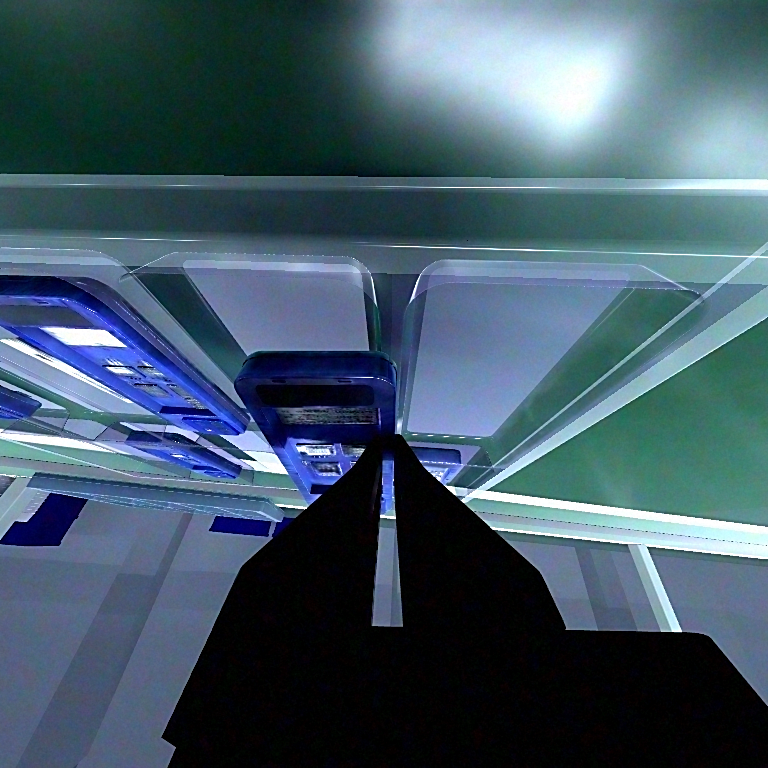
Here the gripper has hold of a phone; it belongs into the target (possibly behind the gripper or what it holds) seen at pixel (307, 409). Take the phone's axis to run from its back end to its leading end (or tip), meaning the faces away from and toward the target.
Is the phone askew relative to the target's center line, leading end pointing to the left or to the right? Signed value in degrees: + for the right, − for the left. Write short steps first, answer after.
Leading end at x=346, y=445
10 mm back along its center line: x=344, y=462
If it were straight, that would be at x=343, y=464
The difference has a component of 0.2 px to the right
At about 1.98 px/mm, that's 0.2 / 1.98 = 0.1 mm
Its back end leans asin(0.1 / 10) = 1° that way, so its leading end points to the left
=> -1
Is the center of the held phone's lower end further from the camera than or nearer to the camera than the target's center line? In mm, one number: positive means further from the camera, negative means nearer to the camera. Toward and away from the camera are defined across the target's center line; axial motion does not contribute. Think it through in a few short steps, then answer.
Leading end at x=346, y=445, target at x=307, y=409
Gap along the axis ≈ 14.9 mm
Pushed straight in, it lands at x=351, y=419
Its miss has a component of 1.7 px further from the camera
Scale that way ≈ 0.77 px/mm
Offset = 1.7 / 0.77 = 2.2 mm
=> 2.2
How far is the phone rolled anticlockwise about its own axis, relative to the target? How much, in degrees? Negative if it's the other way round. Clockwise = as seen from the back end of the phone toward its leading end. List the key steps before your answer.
Across its leading end, its midline runs from x=291, y=444 to x=402, y=445
Matched to the target, that would run from x=291, y=444 to x=402, y=445
So it's rolled about 0°
=> 0
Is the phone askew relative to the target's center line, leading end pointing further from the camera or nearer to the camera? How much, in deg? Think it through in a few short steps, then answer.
Leading end at x=346, y=445
10 mm back along its center line: x=344, y=462
If it were straight, that would be at x=343, y=464
The difference has a component of 1.1 px nearer to the camera
At about 0.57 px/mm, that's 1.1 / 0.57 = 1.9 mm
Its back end leans asin(1.9 / 10) = 11° that way, so its leading end points further from the camera
=> 11° further
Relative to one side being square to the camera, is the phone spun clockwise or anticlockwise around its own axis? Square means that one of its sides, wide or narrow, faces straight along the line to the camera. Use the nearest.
Anticlockwise
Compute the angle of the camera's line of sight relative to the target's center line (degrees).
65
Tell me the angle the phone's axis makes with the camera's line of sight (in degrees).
60
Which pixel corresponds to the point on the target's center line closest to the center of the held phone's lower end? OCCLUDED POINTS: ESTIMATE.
x=300, y=435
